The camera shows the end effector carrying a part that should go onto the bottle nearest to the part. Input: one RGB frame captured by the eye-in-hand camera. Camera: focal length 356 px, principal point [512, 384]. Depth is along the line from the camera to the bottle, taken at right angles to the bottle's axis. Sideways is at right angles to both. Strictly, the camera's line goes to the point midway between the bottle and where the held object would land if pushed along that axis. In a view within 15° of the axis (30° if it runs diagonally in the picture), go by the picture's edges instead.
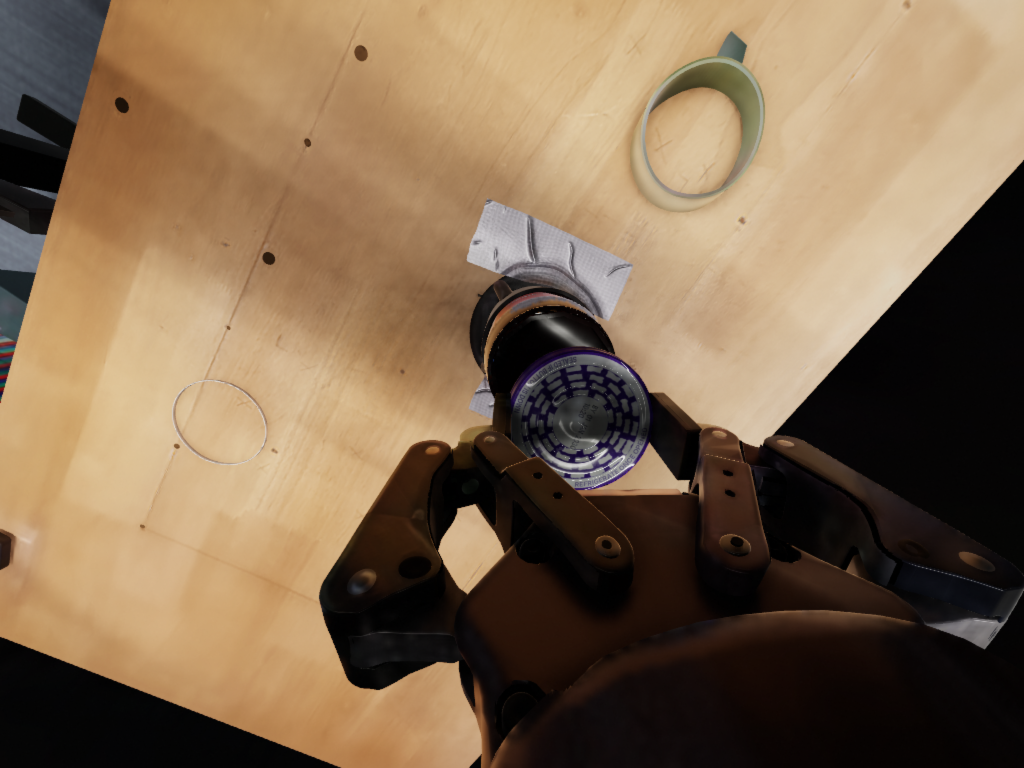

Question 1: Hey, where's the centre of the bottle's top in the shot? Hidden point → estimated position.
[554, 376]
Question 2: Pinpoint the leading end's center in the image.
[576, 418]
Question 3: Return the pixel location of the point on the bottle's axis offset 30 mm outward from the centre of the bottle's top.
[563, 395]
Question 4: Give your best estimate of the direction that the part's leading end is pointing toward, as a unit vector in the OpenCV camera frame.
[-0.02, -0.20, 0.98]
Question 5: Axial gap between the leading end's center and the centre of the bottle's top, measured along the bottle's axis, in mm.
8.5 mm
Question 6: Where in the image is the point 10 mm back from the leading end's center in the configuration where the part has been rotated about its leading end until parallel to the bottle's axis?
[581, 426]
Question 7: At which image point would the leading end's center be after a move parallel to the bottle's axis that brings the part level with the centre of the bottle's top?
[573, 411]
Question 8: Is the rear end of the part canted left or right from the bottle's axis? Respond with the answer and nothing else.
right
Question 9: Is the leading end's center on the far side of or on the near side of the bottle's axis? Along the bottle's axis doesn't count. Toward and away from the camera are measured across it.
far side
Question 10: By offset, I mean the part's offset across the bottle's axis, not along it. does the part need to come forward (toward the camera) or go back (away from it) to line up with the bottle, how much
forward, 20.8 mm
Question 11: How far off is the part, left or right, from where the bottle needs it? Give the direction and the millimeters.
0.9 mm right
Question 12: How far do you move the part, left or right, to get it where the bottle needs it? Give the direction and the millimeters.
0.9 mm left
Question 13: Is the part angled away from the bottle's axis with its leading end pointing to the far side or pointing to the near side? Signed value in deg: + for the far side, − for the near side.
4
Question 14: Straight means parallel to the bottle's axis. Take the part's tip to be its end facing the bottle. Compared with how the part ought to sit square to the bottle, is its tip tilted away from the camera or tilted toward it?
Away from the camera
